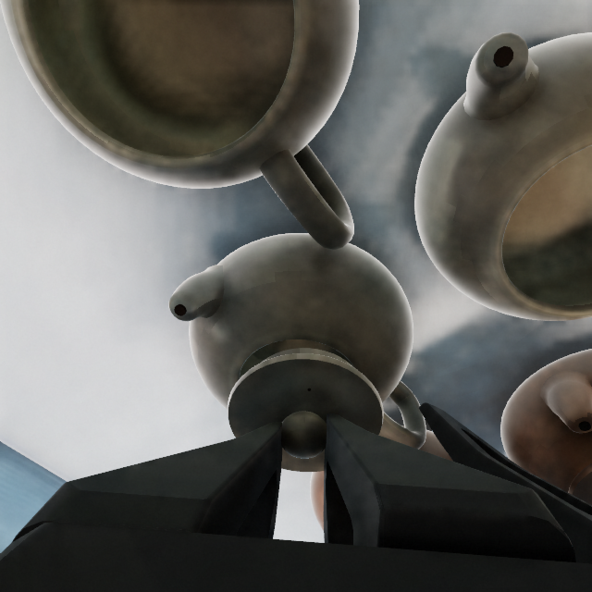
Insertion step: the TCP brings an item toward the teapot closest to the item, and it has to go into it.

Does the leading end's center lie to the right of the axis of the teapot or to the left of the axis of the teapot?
right
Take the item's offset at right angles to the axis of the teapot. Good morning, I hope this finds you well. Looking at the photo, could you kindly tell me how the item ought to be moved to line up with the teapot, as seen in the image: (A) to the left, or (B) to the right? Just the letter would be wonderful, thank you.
A
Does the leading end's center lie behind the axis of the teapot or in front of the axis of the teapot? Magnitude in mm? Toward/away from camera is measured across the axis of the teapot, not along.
in front, 6 mm
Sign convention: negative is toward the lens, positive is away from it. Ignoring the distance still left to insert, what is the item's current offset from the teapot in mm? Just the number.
-6
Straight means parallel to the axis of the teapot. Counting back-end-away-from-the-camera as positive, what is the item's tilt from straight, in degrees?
-5 degrees
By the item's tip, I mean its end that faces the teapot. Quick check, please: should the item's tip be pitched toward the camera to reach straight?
Yes
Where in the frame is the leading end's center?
(305, 394)
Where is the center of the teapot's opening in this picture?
(298, 386)
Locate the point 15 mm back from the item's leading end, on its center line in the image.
(304, 432)
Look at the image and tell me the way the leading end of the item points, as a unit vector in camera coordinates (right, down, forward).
[0.05, -0.49, 0.87]
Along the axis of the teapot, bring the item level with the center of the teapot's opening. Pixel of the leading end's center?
(306, 375)
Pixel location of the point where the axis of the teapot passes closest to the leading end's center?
(297, 406)
